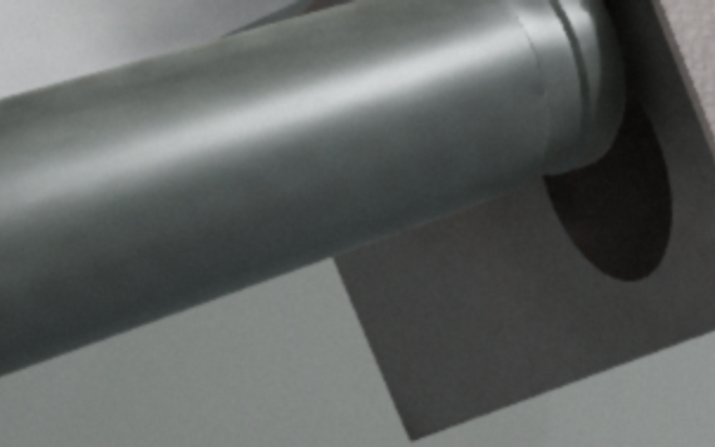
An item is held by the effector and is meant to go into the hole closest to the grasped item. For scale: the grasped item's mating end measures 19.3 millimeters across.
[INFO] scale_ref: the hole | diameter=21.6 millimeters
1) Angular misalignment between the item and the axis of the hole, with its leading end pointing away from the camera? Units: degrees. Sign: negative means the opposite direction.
+0.9

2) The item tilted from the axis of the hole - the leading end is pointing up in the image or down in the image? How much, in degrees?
Up, 0.5°

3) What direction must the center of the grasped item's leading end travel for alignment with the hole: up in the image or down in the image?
Down

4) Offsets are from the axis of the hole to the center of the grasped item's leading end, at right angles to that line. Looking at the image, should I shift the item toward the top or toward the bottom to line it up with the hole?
Shift it toward the bottom of the image.
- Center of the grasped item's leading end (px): (566, 58)
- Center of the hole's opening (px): (600, 171)
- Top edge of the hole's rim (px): (565, 57)
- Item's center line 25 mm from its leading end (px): (327, 134)

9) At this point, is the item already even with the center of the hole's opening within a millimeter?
Yes
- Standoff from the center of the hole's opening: 0.3 mm
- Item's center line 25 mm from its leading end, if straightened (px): (324, 132)
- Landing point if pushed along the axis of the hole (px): (569, 57)
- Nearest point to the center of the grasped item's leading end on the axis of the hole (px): (597, 172)
